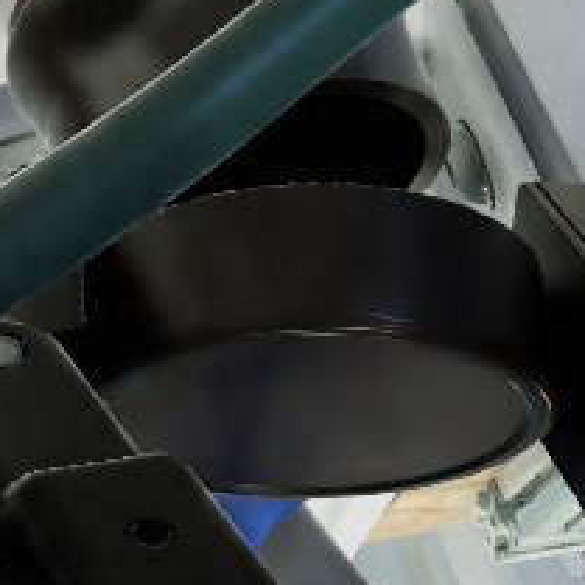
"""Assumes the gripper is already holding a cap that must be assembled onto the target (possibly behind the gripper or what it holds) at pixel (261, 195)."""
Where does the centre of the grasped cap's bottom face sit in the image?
(301, 291)
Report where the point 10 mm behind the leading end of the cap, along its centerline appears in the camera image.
(307, 386)
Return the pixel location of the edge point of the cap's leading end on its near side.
(265, 183)
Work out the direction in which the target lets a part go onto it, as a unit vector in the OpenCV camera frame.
[-0.20, -0.81, 0.55]
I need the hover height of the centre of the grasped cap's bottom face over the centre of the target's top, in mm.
11.6 mm
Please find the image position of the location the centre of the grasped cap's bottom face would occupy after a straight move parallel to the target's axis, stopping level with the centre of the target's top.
(265, 193)
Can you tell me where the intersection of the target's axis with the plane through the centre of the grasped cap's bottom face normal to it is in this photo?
(297, 294)
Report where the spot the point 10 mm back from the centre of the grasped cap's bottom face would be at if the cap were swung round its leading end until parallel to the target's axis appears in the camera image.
(335, 383)
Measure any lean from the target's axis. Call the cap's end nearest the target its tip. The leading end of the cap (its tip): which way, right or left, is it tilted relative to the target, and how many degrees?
Right, 14.8°
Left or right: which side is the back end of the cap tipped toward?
Left
